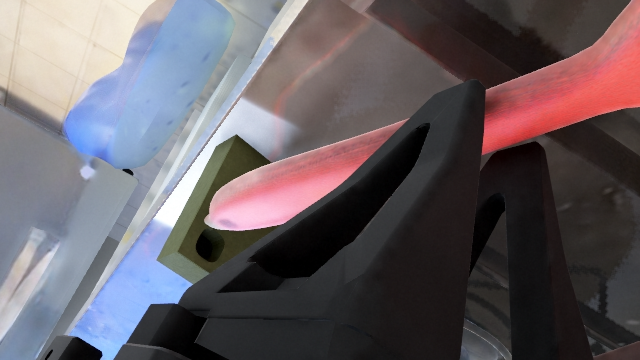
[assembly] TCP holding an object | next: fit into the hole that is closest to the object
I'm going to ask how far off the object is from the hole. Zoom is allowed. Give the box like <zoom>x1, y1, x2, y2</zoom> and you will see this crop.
<zoom>140, 160, 270, 290</zoom>
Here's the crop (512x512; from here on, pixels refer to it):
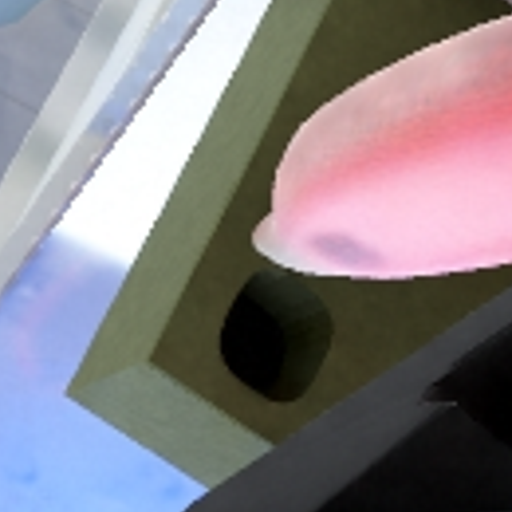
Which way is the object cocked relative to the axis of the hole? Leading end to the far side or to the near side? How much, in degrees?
far side, 6.8 degrees
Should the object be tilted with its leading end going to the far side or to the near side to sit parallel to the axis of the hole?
near side
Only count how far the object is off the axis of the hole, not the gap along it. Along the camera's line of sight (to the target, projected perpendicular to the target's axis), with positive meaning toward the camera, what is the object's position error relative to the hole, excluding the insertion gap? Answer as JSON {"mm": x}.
{"mm": 2.5}
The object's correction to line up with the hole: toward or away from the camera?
Away
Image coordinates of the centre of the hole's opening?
x=277, y=335
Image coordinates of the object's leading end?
x=272, y=238
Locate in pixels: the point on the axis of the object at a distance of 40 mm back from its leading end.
x=454, y=173
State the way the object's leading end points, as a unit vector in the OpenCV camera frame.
[-0.58, 0.21, 0.79]
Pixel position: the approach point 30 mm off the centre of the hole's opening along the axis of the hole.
x=427, y=276
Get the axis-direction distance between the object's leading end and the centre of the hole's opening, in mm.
9.9 mm
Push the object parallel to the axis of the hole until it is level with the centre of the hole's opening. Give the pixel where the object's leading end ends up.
x=225, y=258
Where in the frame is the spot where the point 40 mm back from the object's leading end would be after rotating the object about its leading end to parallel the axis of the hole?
x=484, y=144
